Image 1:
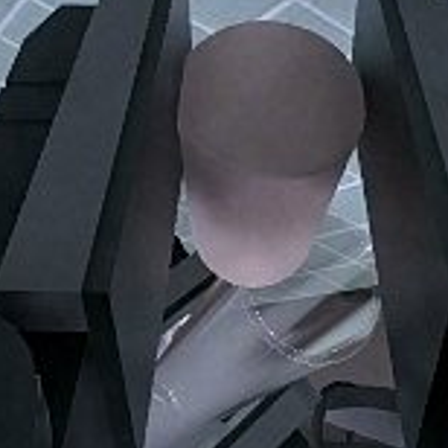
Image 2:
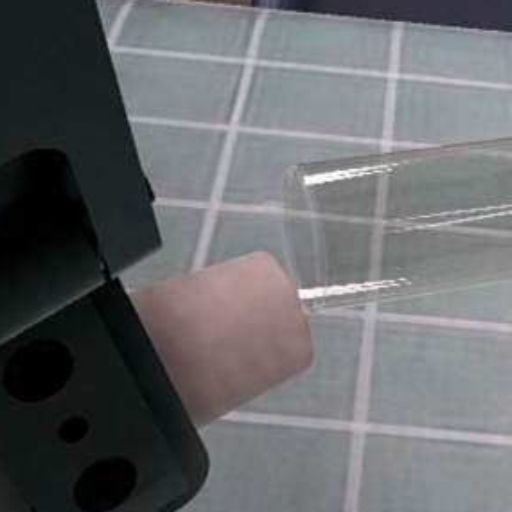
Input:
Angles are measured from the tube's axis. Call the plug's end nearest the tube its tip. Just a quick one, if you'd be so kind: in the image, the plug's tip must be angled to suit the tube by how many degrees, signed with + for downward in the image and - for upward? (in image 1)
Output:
-11°
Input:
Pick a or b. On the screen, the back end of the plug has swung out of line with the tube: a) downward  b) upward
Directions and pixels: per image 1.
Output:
b
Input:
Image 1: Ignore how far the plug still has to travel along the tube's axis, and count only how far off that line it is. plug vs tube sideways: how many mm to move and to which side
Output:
8.8 mm, right
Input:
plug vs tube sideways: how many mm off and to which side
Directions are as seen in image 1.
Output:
8.8 mm, left
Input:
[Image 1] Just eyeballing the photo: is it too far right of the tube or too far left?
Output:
It's too far left.
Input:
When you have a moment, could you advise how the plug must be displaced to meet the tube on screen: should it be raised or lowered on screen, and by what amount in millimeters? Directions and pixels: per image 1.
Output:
Lowered, 4.4 mm
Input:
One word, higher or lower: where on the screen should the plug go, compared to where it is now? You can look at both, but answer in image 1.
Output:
lower
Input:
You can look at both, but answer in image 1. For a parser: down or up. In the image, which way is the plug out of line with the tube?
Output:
up
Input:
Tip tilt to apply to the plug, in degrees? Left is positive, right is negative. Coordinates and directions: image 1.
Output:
+8°
